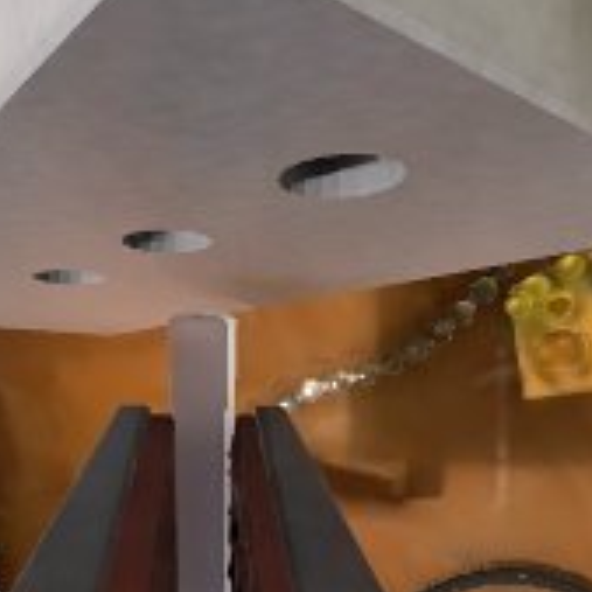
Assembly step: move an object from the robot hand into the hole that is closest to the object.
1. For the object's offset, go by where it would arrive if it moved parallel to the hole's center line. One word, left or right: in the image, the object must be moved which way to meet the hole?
left
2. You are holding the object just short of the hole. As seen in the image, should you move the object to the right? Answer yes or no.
No
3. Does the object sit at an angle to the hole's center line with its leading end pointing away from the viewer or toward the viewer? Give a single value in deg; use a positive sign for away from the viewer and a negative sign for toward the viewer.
-12
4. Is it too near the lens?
No
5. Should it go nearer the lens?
Yes
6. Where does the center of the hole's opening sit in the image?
(167, 242)
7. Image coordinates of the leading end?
(202, 315)
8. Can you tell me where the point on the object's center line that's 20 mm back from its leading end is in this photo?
(201, 491)
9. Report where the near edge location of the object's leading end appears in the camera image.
(203, 318)
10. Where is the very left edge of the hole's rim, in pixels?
(120, 241)
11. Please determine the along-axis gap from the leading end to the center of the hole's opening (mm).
7
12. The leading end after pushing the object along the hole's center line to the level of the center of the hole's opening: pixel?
(202, 249)
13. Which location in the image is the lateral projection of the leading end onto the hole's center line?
(167, 311)
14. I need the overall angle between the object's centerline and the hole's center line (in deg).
12
